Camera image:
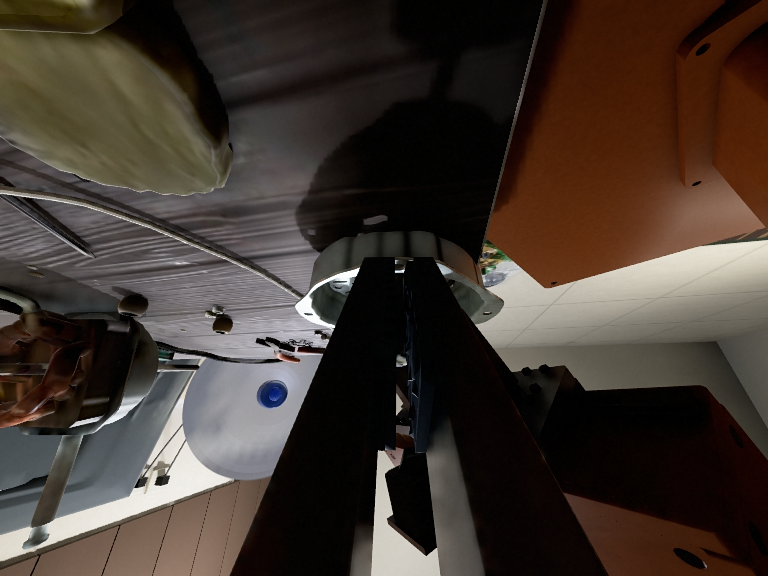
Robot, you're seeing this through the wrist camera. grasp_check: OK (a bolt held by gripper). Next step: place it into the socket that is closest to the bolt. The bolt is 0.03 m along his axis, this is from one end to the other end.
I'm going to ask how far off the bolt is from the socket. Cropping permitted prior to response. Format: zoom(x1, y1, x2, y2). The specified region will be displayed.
zoom(330, 240, 450, 360)
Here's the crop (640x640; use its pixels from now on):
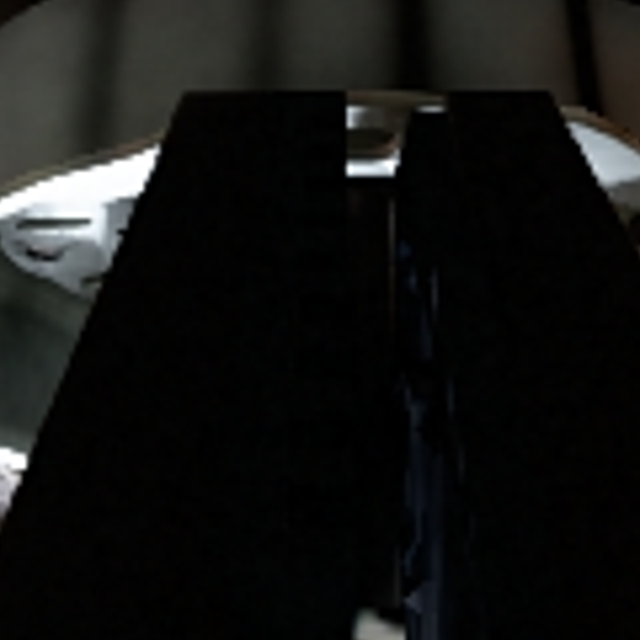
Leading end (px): (360, 196)
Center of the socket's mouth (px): (363, 145)
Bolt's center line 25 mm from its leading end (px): (364, 574)
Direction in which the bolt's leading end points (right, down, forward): [0.02, -0.89, 0.45]
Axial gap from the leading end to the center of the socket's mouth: 2 mm
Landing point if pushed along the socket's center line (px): (360, 169)
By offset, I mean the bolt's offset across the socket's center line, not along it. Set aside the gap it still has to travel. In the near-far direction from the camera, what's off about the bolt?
It's too far from the camera.
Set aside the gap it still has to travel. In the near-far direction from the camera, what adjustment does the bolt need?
Move it nearer the camera.
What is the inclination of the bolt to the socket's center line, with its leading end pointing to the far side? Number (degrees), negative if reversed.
1
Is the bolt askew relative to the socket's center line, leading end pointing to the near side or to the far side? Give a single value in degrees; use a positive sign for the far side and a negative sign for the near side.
1
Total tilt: 1 degree
